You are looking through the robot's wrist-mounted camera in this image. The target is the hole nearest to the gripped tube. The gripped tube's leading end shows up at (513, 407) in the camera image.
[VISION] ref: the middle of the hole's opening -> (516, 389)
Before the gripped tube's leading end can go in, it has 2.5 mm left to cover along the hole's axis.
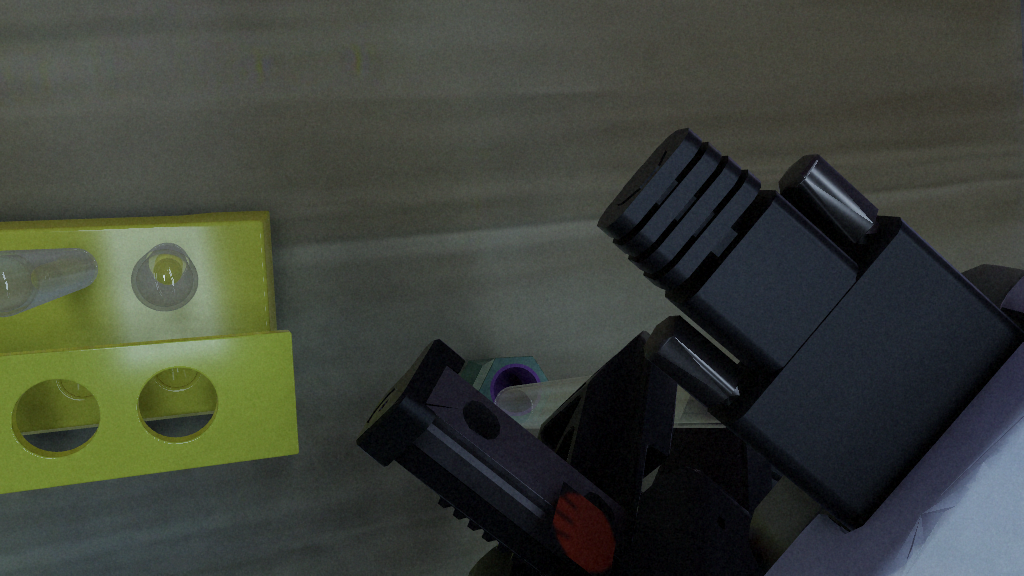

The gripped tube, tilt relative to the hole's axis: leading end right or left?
left
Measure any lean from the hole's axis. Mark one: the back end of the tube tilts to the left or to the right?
right
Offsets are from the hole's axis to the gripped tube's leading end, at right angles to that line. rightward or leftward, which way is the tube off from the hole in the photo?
leftward
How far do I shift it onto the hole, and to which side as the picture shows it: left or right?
1.1 mm to the right
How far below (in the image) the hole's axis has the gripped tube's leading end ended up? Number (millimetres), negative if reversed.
6.3
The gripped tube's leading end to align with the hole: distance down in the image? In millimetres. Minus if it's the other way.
-6.3
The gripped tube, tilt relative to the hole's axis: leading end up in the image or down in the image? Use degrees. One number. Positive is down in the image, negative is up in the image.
1
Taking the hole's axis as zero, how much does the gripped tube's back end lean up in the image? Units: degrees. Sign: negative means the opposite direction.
1
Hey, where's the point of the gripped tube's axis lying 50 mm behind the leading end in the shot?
(561, 404)
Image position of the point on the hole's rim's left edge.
(493, 389)
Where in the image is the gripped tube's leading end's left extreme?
(493, 407)
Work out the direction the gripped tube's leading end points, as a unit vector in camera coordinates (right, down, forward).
[-0.28, 0.15, 0.95]
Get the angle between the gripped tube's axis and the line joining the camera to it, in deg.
17°
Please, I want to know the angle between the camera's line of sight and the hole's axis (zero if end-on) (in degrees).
7°
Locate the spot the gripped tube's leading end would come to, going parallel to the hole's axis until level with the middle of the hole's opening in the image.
(512, 407)
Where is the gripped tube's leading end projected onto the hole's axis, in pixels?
(516, 389)
